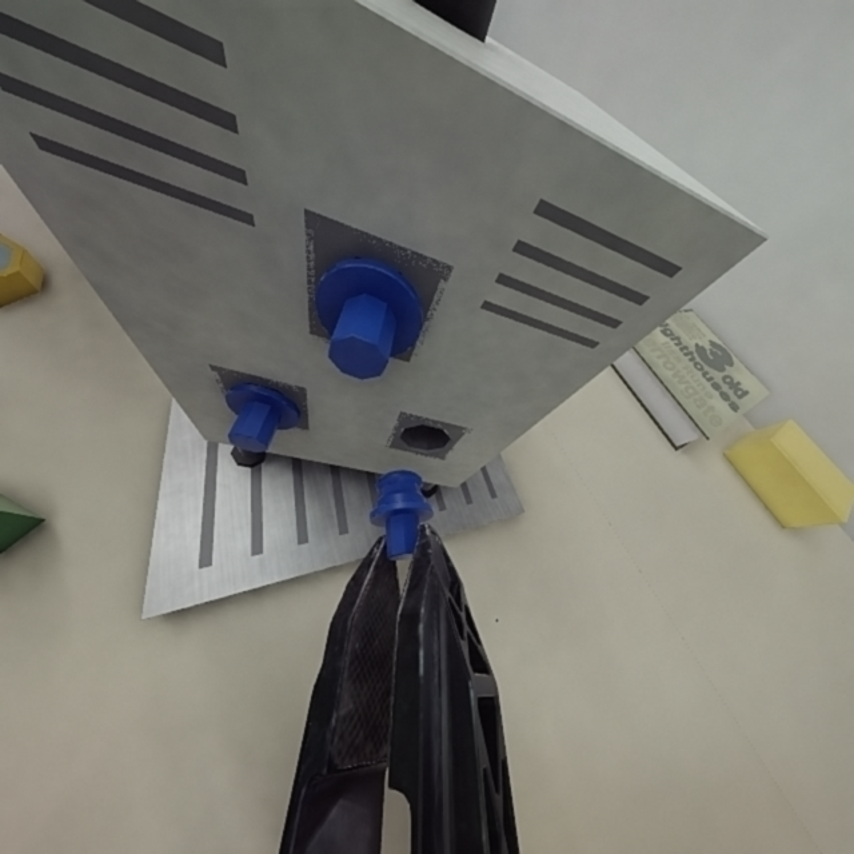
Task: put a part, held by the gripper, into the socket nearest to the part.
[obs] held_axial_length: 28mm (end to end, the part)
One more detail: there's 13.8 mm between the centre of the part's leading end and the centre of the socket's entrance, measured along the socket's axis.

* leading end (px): (399, 478)
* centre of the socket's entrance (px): (424, 440)
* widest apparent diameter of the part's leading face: 45 px
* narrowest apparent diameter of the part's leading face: 18 px
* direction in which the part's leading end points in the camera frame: [-0.13, -0.82, 0.55]
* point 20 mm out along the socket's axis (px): (420, 489)
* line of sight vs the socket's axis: 60°
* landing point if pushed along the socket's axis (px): (403, 447)
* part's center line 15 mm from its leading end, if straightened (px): (393, 517)
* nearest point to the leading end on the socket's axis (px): (421, 472)
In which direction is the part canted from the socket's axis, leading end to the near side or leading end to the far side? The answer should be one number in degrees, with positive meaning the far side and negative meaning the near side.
2
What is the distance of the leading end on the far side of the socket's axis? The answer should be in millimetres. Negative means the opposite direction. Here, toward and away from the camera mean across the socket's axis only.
7.6
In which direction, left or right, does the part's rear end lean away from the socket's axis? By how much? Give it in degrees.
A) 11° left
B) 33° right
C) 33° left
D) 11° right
D
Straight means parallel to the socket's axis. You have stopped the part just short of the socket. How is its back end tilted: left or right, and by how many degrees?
Right, 11°
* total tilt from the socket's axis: 11°
